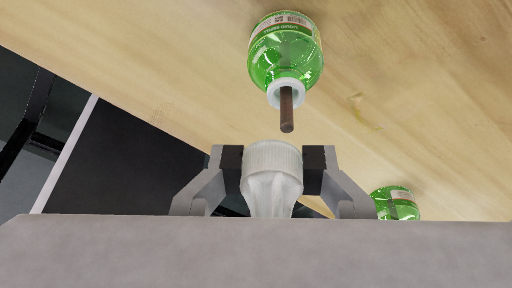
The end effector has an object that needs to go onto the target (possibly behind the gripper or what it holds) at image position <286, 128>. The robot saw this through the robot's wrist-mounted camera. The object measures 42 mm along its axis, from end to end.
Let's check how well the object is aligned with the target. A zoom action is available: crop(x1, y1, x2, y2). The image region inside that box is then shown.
crop(210, 90, 350, 230)
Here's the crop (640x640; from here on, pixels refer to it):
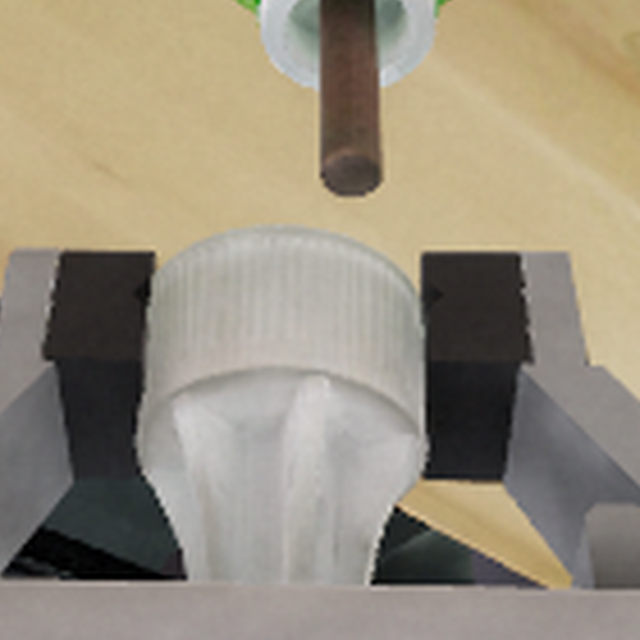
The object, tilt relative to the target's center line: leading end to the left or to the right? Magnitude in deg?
0.2° right
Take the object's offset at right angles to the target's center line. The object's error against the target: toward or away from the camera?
Away
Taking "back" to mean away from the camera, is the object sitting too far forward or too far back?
too far back
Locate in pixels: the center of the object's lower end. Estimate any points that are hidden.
(282, 316)
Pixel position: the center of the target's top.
(351, 178)
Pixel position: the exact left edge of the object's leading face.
(142, 317)
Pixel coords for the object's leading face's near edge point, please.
(278, 221)
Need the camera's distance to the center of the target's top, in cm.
17.6 cm
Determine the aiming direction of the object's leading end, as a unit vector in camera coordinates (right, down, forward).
[0.04, -0.75, 0.67]
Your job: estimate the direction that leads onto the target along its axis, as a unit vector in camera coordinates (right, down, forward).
[0.04, -0.75, 0.66]
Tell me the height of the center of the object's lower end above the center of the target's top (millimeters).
18.0
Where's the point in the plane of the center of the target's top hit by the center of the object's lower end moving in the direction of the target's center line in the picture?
(283, 188)
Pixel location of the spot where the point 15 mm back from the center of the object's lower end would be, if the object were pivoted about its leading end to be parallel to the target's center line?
(280, 438)
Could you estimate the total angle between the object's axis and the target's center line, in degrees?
0.6
